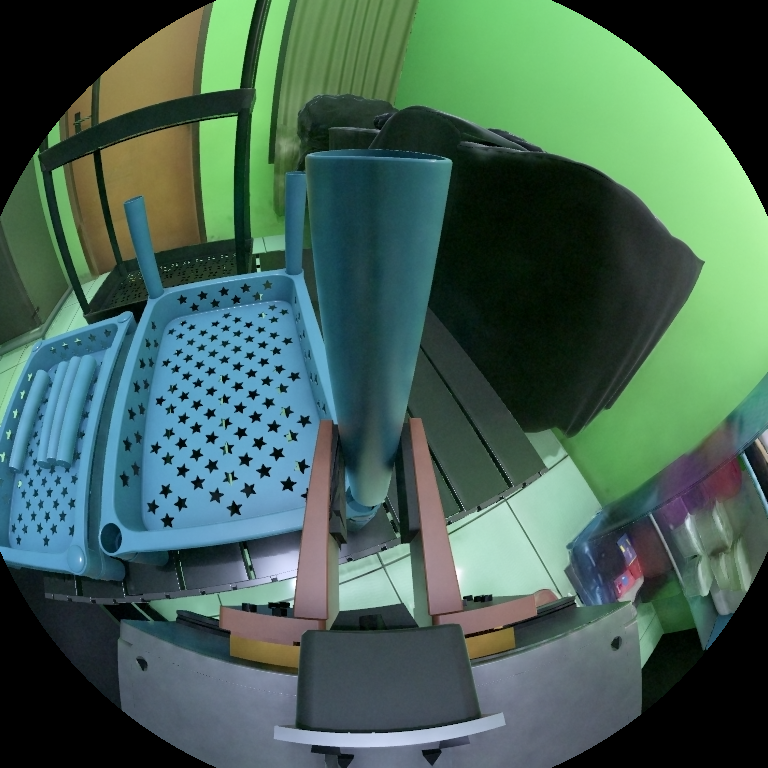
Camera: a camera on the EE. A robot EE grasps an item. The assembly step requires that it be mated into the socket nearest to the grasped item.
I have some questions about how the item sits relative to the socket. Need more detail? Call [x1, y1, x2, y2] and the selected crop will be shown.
[330, 390, 490, 550]
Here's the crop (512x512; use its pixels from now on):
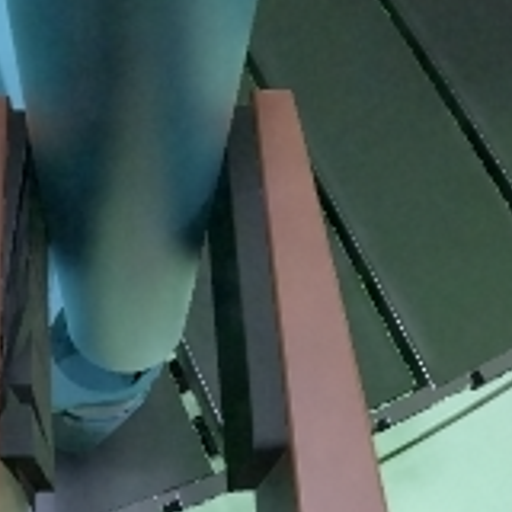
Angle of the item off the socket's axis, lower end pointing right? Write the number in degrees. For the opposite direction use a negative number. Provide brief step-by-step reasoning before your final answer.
Lower end at (125, 320)
50 mm back along its center line: (127, 159)
If it were straight, that would be at (187, 165)
The difference has a component of 58.4 px left
At about 9.61 px/mm, that's 58.4 / 9.61 = 6.1 mm
Its upper end leans asin(6.1 / 50) = 7° that way, so its lower end points right
So: 7
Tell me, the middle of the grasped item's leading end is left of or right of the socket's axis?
right
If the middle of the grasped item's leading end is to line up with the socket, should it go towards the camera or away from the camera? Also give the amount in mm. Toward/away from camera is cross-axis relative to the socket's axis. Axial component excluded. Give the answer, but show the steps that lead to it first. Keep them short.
Lower end at (125, 320), socket at (103, 340)
Gap along the axis ≈ 28.8 mm
Pushed straight in, it lands at (105, 370)
Its miss has a component of 27.7 px towards the camera
Scale that way ≈ 5.17 px/mm
Offset = 27.7 / 5.17 = 5.4 mm
So: away, 5.4 mm
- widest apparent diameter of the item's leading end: 117 px
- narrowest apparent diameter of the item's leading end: 107 px
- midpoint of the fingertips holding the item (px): (130, 164)
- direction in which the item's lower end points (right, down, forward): [-0.05, 0.65, 0.76]
